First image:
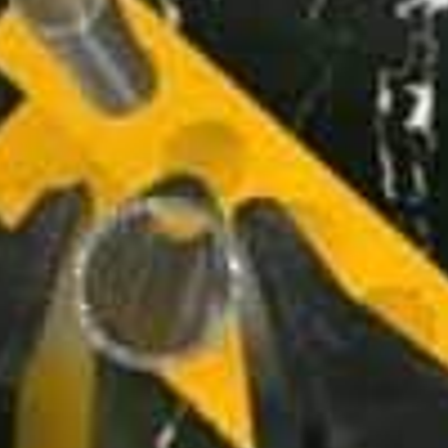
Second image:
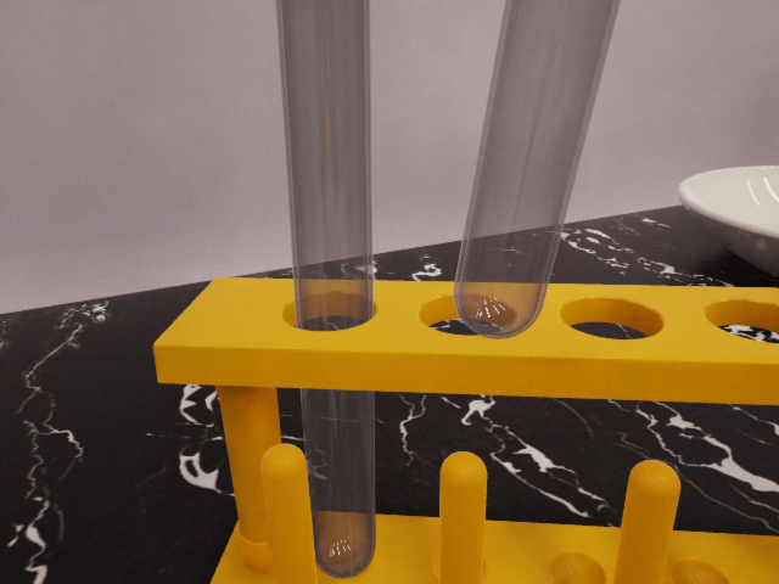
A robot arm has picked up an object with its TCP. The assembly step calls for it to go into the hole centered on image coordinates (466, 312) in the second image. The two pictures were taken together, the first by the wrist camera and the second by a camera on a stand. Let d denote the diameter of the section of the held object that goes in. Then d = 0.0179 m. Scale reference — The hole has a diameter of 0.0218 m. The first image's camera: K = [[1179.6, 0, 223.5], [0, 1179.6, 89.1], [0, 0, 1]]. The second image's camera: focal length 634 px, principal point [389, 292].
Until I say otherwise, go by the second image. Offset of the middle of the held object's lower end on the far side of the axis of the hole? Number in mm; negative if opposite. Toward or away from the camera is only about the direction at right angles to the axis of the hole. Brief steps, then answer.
Bottom at [489, 332], hole at [466, 312]
Gap along the axis ≈ 2.0 mm
Pushed straight in, it lands at [489, 340]
Its miss has a component of 27.1 px toward the camera
Scale that way ≈ 2.02 px/mm
Offset = 27.1 / 2.02 = 13.4 mm
=> -13.4

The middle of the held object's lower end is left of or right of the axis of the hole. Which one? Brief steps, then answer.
Bottom at [489, 332], hole at [466, 312]
Gap along the axis ≈ 2.0 mm
Pushed straight in, it lands at [489, 340]
Its miss has a component of 23.6 px right
Scale that way ≈ 4.61 px/mm
Offset = 23.6 / 4.61 = 5.1 mm
=> right

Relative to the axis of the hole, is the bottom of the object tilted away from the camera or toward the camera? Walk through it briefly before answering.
If it were straight, the object would be seen about 63° from end-on
It's seen about 61° from end-on
Its upper end leans 63 - 61 = 2° toward the camera, so its bottom points away from the camera
=> away
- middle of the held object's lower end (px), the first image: [182, 206]
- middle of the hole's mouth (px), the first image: [205, 156]
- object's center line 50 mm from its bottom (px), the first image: [178, 217]
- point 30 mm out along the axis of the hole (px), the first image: [198, 139]
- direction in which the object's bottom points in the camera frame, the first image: [-0.02, 0.05, 1.00]
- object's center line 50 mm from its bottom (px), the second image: [543, 83]
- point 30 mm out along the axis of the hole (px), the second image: [470, 183]
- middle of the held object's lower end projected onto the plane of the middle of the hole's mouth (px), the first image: [182, 207]

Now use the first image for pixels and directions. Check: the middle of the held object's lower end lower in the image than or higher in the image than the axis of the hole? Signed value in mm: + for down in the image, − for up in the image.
13.0

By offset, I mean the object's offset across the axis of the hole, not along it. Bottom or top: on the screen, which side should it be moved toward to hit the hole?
top
